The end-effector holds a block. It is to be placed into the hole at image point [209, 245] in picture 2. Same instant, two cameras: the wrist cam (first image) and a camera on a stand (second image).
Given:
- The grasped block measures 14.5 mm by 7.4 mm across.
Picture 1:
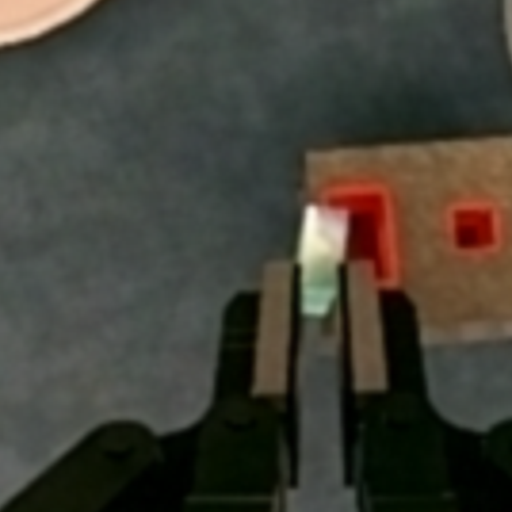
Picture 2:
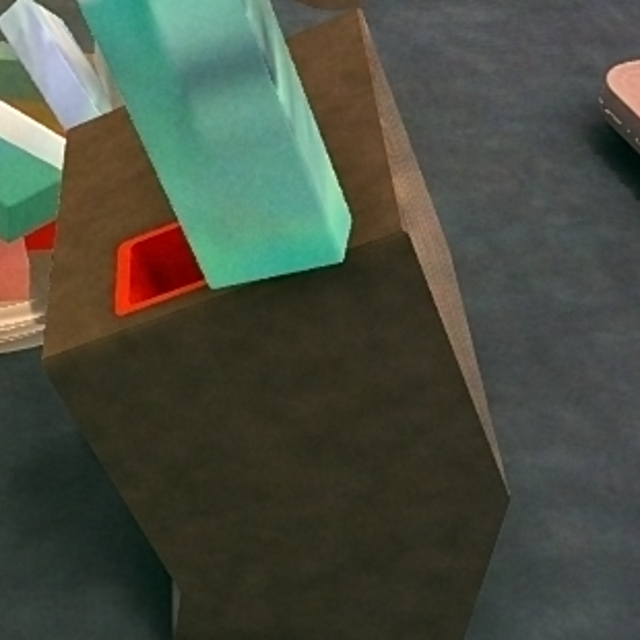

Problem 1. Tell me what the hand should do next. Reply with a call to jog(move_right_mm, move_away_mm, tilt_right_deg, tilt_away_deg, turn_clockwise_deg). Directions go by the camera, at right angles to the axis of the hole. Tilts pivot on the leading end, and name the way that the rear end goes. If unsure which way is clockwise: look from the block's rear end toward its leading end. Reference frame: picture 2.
jog(-6.4, 13.3, -1, -1, -12)
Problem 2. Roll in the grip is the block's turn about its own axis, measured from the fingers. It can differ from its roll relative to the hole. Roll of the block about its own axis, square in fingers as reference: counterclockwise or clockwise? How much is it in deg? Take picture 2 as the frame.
7 degrees clockwise
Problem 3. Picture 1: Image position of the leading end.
(311, 280)
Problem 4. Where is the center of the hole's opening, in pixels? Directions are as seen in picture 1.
(359, 237)
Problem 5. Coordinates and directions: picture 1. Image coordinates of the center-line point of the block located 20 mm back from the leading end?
(316, 265)
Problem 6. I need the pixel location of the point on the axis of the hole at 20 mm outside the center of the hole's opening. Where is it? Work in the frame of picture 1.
(367, 218)
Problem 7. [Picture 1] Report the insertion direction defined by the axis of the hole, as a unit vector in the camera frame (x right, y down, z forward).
[-0.07, 0.15, 0.99]
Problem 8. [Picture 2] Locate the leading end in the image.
(281, 256)
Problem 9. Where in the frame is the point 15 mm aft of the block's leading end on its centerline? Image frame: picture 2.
(230, 135)
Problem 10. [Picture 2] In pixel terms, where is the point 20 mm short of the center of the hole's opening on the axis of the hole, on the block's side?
(136, 97)
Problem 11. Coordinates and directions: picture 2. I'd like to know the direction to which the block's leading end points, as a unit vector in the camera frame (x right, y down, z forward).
[0.43, 0.69, 0.58]
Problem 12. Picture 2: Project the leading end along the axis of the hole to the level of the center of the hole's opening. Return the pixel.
(291, 277)
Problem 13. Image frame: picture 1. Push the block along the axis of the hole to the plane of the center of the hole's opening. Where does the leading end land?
(310, 282)
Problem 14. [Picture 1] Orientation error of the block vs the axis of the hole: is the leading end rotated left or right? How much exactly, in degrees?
1 degree left
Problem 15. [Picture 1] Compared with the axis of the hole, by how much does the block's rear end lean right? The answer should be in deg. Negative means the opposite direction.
1
